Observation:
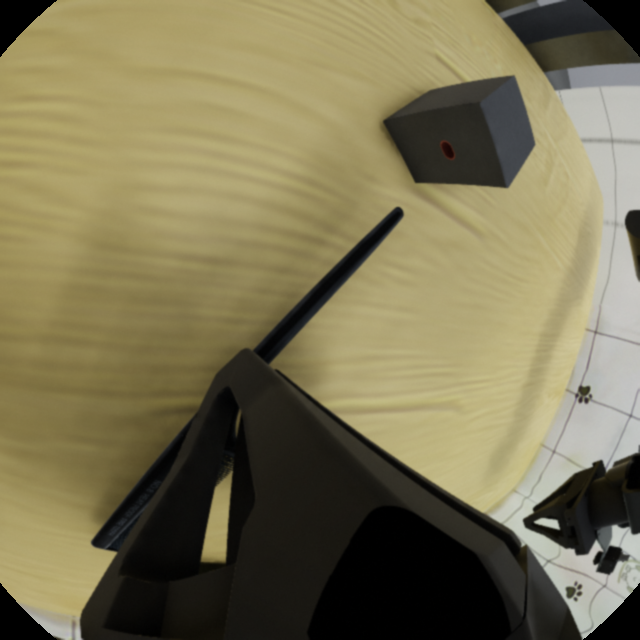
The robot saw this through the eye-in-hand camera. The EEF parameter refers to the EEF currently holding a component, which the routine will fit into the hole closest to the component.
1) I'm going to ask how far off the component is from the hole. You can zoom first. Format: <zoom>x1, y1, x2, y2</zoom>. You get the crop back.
<zoom>300, 80, 500, 280</zoom>
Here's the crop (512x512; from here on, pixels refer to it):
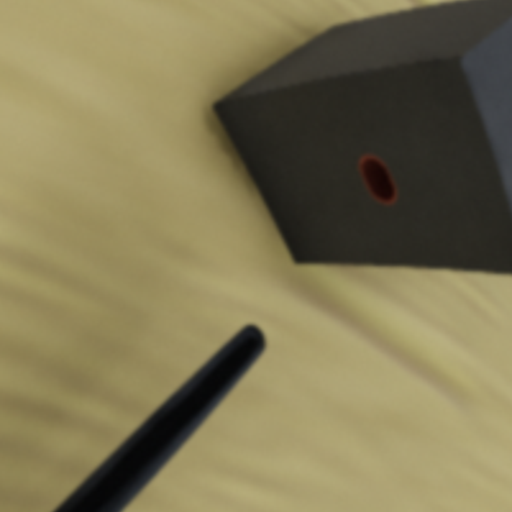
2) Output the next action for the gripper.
Swing the component's back end 3° toward the camera, pivoting on its leading end. Shift the component 3 mm left and 3 mm toward the camera. Then slide it straight in.
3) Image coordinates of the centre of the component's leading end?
x=260, y=332
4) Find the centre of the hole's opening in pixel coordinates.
x=378, y=179
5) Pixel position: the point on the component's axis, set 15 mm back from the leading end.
x=186, y=407
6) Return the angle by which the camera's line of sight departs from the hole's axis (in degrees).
41°
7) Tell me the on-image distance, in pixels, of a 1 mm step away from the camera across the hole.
4.7
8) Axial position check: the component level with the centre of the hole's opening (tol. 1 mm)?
no
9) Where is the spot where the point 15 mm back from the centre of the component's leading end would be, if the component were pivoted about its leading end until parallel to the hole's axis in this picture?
x=189, y=407
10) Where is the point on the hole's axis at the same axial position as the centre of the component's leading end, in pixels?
x=249, y=305
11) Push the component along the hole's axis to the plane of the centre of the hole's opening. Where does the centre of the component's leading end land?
x=385, y=205
